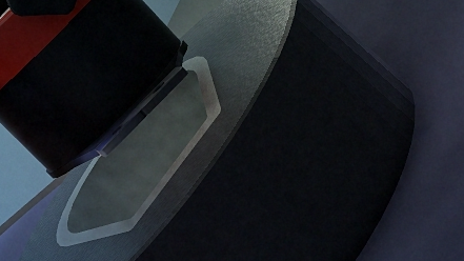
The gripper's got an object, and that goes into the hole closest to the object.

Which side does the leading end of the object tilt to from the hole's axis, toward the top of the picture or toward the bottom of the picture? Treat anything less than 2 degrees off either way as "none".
down
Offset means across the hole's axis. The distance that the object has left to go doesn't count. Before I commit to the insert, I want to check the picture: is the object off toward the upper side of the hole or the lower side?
It's off toward the upper side in the picture.
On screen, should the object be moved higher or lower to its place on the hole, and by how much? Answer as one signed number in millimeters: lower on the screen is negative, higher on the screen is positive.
-6.5 mm
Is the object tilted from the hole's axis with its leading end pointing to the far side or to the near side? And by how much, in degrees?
near side, 3 degrees
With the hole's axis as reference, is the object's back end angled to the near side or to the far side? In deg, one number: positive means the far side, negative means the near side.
3
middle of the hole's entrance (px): (136, 153)
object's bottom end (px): (123, 111)
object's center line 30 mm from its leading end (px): (41, 27)
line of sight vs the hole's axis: 76 degrees
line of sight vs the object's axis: 82 degrees
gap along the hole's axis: 9.8 mm
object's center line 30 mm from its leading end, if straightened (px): (32, 38)
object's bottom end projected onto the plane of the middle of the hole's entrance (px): (151, 134)
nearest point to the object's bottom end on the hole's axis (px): (108, 131)
